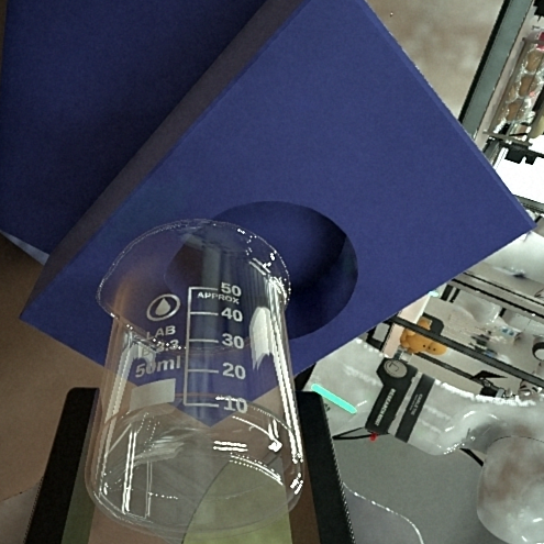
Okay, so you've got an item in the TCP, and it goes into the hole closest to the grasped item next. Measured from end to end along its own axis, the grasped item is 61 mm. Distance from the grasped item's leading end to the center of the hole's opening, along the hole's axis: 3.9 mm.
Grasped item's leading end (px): (193,291)
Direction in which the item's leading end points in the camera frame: [-0.02, -0.71, 0.70]
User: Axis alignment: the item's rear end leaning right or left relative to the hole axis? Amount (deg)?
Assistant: Right, 3°
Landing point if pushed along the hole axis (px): (194,282)
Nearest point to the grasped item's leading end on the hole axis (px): (259,287)
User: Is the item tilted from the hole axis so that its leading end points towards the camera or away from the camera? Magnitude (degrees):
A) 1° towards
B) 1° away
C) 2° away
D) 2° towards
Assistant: D
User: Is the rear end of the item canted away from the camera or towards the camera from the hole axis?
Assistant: Away
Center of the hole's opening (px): (259,279)
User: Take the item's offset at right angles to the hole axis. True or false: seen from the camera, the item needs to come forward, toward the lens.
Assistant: True
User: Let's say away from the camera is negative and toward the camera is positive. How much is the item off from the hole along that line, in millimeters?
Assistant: -2.5 mm
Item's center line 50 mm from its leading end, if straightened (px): (173,448)
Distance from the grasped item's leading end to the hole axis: 18.2 mm
